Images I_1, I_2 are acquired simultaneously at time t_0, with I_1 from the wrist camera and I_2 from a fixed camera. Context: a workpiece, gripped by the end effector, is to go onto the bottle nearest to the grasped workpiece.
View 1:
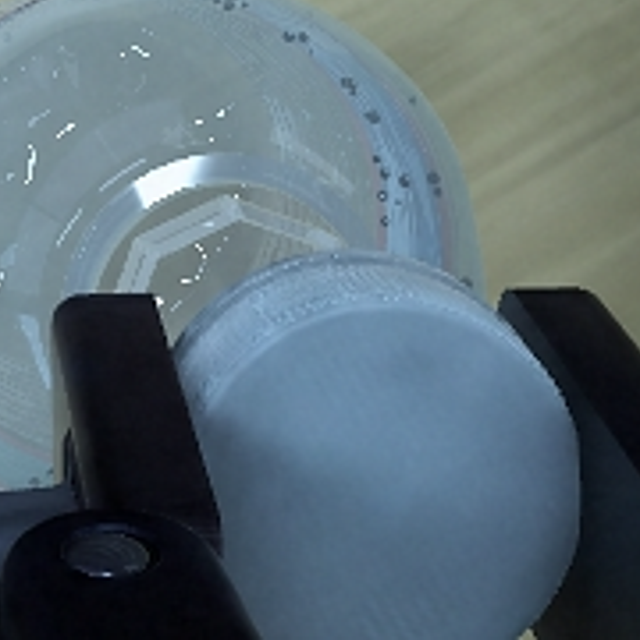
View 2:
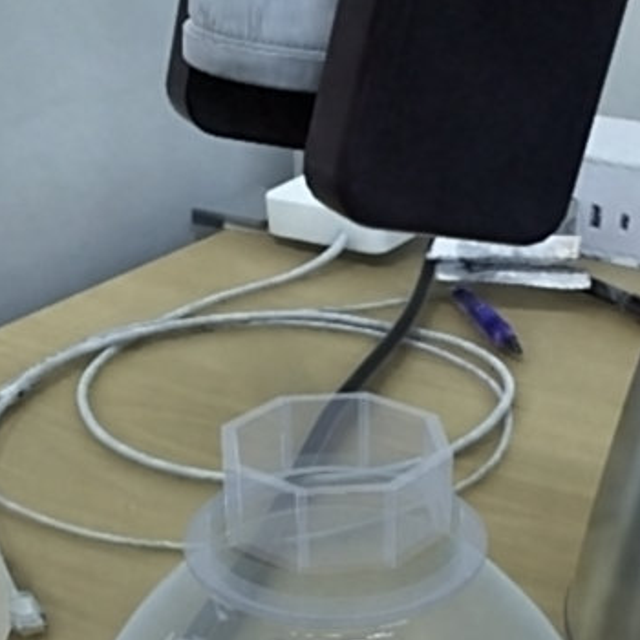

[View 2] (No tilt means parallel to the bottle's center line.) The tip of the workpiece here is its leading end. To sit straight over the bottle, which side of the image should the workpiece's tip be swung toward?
Right
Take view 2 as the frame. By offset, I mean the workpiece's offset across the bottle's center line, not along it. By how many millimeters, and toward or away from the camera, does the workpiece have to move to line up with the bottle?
2.5 mm toward the camera.
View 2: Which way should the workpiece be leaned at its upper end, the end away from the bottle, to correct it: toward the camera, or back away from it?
Toward the camera
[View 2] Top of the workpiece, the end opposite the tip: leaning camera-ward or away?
Away
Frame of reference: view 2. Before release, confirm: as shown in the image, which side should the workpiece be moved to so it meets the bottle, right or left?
Left
